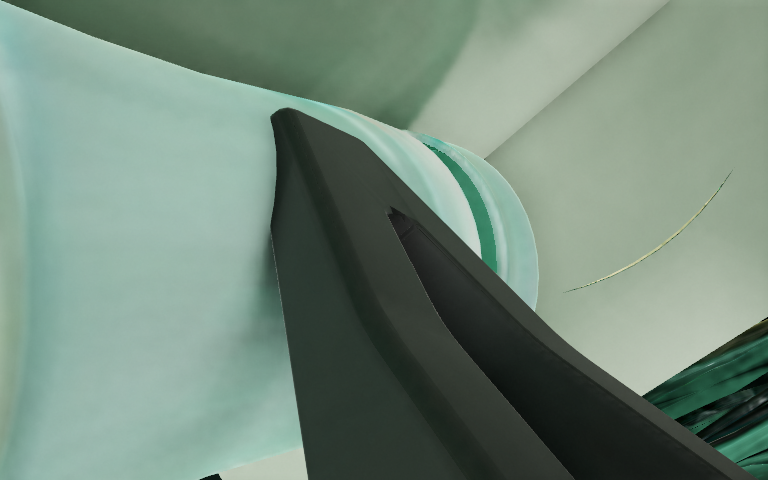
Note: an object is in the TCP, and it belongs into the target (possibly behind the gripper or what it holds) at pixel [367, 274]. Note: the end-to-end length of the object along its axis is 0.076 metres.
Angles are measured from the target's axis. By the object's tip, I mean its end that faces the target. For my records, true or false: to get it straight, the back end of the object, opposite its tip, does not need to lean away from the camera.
False

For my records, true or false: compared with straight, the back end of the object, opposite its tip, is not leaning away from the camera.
True

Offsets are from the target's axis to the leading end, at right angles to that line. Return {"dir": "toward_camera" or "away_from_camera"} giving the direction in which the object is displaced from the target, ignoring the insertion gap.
{"dir": "toward_camera"}

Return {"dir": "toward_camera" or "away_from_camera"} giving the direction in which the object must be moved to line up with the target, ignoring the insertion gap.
{"dir": "away_from_camera"}

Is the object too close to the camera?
Yes.

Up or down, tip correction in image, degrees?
Down 7°

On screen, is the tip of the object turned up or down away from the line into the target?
up
